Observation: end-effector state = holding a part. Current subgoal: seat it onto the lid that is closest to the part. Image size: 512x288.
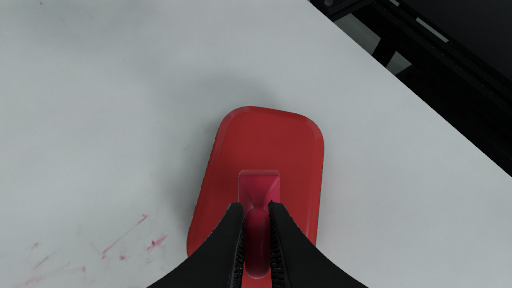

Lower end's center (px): (259, 204)
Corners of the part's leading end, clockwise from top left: (240, 169), (278, 169), (277, 239), (241, 239)
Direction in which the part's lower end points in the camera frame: [0.03, -0.10, 0.99]
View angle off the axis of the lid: 17.8°
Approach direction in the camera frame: [-0.01, 0.44, 0.90]
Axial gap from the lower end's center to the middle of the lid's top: 28 mm
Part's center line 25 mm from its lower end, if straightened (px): (260, 192)
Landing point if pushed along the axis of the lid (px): (258, 215)
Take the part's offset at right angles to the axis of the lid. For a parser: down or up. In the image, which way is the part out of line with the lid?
down
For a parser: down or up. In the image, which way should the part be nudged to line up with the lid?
up
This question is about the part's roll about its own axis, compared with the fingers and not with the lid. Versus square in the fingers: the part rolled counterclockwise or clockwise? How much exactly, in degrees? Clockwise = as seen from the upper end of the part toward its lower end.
0.9° counterclockwise
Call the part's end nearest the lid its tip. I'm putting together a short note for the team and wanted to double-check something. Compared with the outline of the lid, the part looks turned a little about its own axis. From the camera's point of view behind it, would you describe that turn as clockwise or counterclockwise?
Counterclockwise
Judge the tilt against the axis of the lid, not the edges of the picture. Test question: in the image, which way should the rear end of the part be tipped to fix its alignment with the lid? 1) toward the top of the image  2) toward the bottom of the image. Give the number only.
1
